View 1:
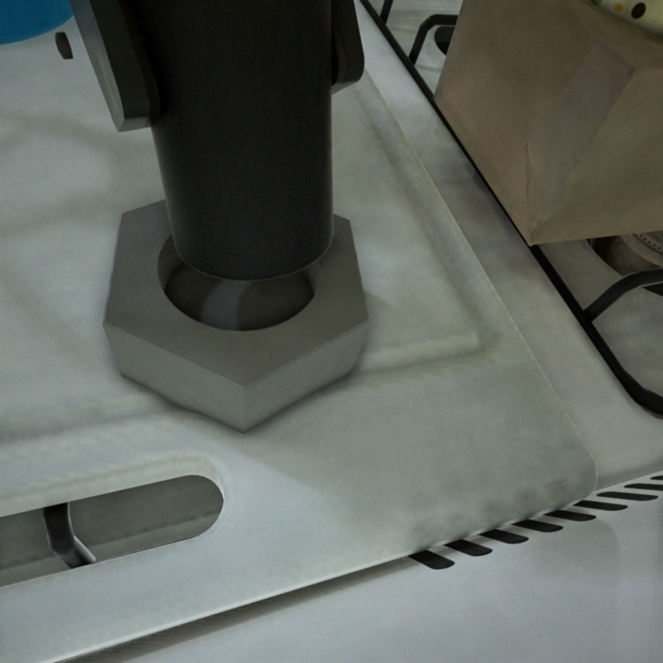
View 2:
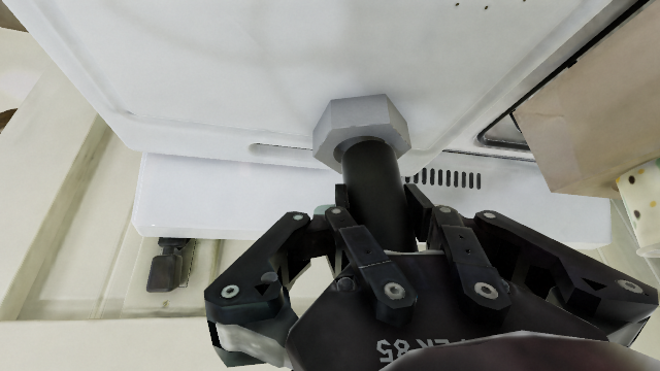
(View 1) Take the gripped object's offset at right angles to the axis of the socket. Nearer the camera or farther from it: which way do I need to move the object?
Nearer the camera.
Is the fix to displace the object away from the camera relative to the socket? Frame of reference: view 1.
No
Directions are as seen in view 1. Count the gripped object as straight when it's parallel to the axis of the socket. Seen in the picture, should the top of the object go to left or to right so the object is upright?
right
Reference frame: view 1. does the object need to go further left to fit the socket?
yes
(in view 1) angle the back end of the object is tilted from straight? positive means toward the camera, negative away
-14°
